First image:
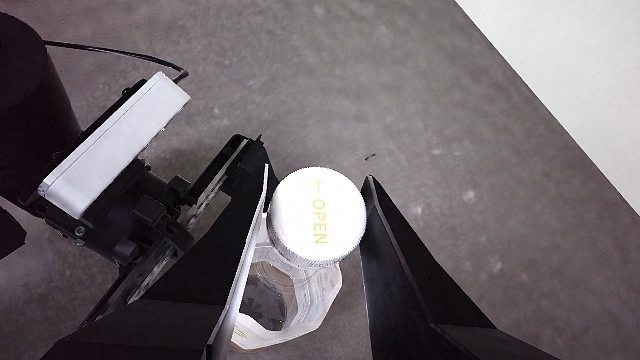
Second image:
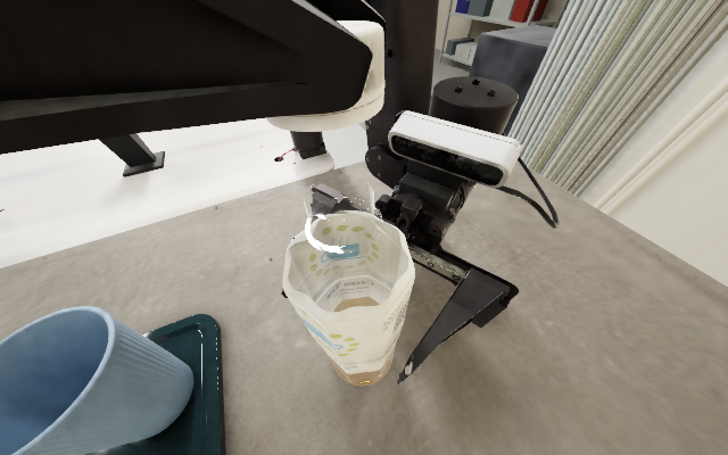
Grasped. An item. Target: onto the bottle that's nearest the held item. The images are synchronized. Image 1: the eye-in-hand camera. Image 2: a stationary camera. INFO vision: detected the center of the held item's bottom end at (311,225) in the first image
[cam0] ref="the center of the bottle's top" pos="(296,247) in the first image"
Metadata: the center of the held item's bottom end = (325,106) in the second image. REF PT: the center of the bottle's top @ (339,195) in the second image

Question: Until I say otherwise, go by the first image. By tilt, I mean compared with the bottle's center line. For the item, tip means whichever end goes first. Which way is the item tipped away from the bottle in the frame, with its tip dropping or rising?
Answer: rising
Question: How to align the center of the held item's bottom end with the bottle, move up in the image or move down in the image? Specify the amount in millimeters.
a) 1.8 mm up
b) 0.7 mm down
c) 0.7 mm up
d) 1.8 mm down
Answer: c
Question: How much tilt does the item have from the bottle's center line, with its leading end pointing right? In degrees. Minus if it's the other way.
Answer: +2
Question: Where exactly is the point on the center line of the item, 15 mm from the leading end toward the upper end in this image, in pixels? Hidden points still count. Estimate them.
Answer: (320,211)
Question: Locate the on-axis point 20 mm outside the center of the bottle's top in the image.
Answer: (307,232)
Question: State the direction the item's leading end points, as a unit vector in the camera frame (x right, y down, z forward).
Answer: [-0.20, 0.39, 0.90]
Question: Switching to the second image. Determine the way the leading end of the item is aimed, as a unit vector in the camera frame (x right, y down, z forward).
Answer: [0.06, 0.69, 0.72]
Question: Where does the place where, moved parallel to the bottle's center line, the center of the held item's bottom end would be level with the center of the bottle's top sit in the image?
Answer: (337,194)
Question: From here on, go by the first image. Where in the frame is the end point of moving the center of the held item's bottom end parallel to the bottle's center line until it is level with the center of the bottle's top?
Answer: (294,249)
